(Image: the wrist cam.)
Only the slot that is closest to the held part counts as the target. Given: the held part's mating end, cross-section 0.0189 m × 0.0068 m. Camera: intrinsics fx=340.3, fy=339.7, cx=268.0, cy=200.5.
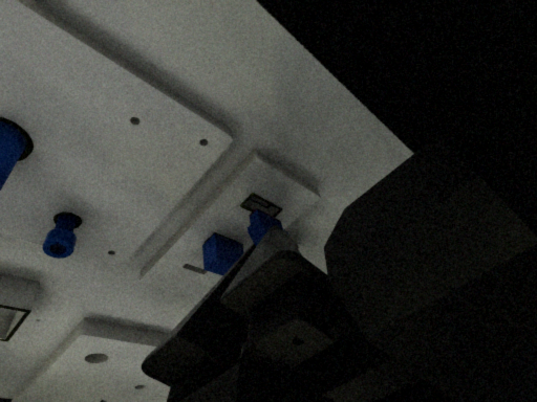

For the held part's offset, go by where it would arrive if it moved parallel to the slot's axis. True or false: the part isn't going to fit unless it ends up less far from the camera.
True
